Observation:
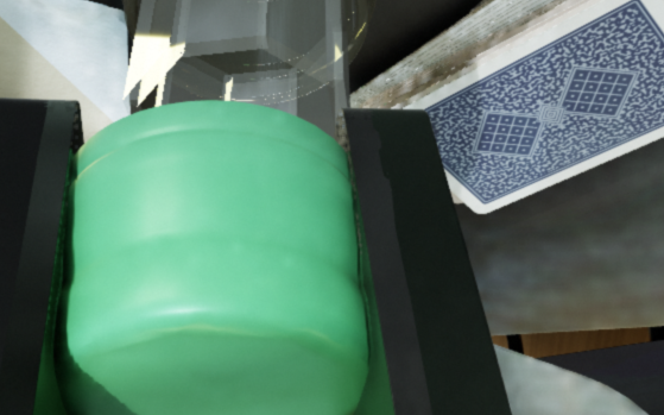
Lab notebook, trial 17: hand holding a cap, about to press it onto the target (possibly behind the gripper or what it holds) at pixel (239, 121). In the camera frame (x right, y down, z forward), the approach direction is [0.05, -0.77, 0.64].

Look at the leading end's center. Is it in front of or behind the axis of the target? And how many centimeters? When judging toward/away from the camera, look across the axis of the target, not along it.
0.4 cm behind
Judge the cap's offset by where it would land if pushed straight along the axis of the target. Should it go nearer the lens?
Yes
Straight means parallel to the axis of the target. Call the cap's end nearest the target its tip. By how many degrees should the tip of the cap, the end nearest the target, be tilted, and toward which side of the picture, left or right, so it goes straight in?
4° to the right
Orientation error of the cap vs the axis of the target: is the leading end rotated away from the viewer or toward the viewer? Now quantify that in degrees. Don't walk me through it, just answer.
3° toward
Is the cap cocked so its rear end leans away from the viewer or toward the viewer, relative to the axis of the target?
Away
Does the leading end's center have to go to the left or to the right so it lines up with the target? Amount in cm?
0.2 cm right
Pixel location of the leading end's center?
(212, 193)
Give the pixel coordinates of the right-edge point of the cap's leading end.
(356, 196)
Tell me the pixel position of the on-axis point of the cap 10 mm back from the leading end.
(212, 296)
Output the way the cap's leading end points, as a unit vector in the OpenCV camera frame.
[-0.02, -0.81, 0.59]
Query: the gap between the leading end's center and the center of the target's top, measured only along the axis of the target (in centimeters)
0.5
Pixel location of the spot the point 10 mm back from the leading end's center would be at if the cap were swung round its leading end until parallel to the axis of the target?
(203, 291)
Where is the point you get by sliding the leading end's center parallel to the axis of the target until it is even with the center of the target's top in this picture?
(216, 147)
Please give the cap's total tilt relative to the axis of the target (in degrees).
5
